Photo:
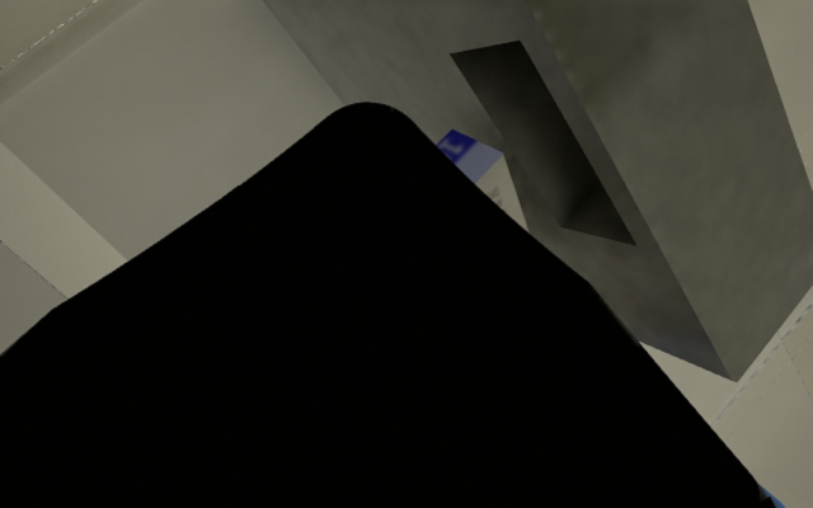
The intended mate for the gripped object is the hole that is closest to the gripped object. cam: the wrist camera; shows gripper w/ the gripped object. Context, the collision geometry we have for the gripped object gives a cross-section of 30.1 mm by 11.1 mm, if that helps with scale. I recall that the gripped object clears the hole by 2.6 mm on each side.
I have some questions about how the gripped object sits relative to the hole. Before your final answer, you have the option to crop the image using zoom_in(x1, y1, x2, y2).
zoom_in(410, 0, 780, 370)
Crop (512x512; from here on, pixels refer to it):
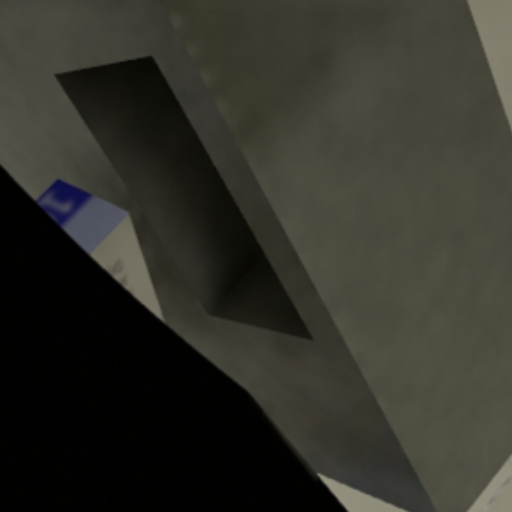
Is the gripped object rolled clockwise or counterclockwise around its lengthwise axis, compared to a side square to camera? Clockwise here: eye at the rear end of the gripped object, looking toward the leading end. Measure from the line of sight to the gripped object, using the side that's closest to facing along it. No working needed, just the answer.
counterclockwise
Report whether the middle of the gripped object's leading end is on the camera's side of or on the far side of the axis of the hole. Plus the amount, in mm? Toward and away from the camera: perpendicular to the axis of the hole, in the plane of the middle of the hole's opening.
15.8 mm to the far side
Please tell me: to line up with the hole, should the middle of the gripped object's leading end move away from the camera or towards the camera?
towards
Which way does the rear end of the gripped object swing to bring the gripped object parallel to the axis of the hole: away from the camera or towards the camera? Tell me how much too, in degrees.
0°
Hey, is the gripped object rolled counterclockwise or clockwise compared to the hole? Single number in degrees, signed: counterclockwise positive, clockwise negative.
-23
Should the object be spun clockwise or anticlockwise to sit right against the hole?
anticlockwise
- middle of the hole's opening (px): (185, 209)
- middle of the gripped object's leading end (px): (124, 279)
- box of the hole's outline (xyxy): [53, 55, 314, 340]
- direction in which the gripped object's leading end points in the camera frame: [0.69, -0.70, 0.18]
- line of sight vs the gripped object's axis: 69°
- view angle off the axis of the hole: 63°
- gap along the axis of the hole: 4.2 mm
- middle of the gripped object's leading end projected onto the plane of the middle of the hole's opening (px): (146, 256)
